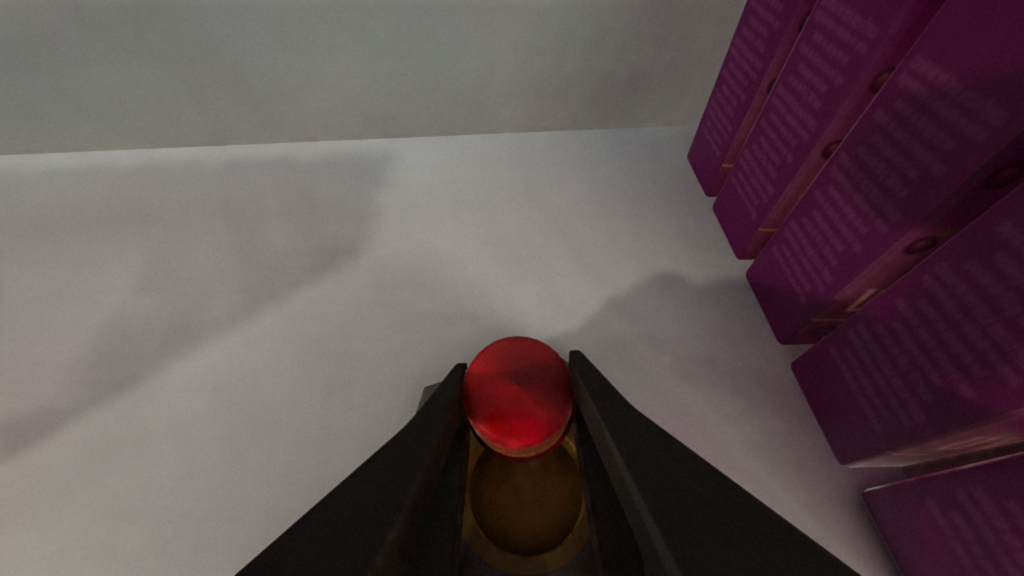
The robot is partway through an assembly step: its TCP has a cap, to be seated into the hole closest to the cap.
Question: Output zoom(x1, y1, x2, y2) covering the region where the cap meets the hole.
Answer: zoom(270, 196, 650, 576)
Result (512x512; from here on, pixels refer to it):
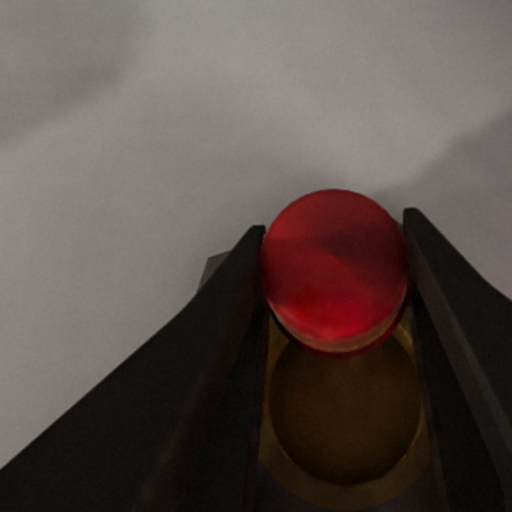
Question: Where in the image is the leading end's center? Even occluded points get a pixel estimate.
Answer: [336, 281]
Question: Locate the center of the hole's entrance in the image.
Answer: [344, 383]
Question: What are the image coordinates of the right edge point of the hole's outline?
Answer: [427, 382]
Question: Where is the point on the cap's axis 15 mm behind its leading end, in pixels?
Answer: [335, 265]
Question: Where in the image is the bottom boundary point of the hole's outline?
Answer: [346, 484]
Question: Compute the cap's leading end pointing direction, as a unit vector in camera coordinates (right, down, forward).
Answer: [0.04, 0.49, 0.87]
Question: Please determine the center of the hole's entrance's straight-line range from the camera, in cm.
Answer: 12.5 cm
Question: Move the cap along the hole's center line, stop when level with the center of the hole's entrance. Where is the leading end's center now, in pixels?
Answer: [337, 291]
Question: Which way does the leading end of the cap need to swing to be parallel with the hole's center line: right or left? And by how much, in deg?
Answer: 1 degree left
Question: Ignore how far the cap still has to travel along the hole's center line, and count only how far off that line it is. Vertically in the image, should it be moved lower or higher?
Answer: Lower
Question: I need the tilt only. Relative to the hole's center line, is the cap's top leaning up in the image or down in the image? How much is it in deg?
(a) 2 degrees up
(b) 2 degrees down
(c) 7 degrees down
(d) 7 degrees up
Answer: c
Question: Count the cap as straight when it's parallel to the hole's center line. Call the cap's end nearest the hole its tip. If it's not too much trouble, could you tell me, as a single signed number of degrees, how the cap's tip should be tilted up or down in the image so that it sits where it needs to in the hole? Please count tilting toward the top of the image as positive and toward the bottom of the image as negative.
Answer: -7°
